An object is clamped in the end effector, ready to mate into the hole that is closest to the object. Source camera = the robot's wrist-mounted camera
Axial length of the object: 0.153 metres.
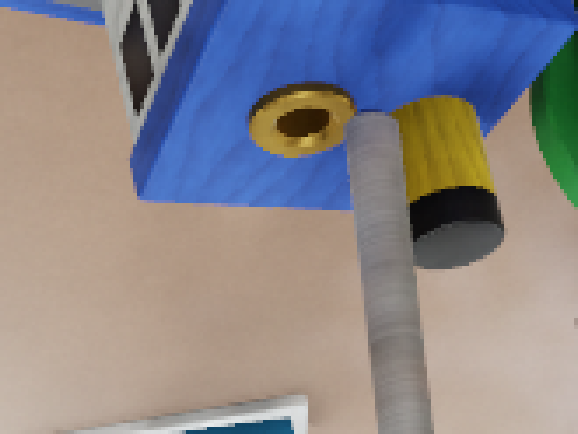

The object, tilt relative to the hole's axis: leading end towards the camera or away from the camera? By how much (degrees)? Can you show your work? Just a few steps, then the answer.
If it were straight, the object would be seen about 60° from end-on
It's seen about 60° from end-on
Its back end leans 60 - 60 = 0°
Final answer: 0°

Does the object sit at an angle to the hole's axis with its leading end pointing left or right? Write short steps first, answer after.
Leading end at (370, 115)
30 mm back along its center line: (392, 315)
If it were straight, that would be at (417, 311)
The difference has a component of 25.1 px left
At about 6.93 px/mm, that's 25.1 / 6.93 = 3.6 mm
Its back end leans asin(3.6 / 30) = 7° that way, so its leading end points right
Final answer: Right

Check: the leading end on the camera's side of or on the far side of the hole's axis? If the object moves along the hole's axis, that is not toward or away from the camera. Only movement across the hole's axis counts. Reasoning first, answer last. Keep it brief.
Leading end at (370, 115), hole at (304, 127)
Gap along the axis ≈ 5.9 mm
Pushed straight in, it lands at (360, 77)
Its miss has a component of 36.6 px towards the camera
Scale that way ≈ 3.82 px/mm
Offset = 36.6 / 3.82 = 9.6 mm
Final answer: Camera's side
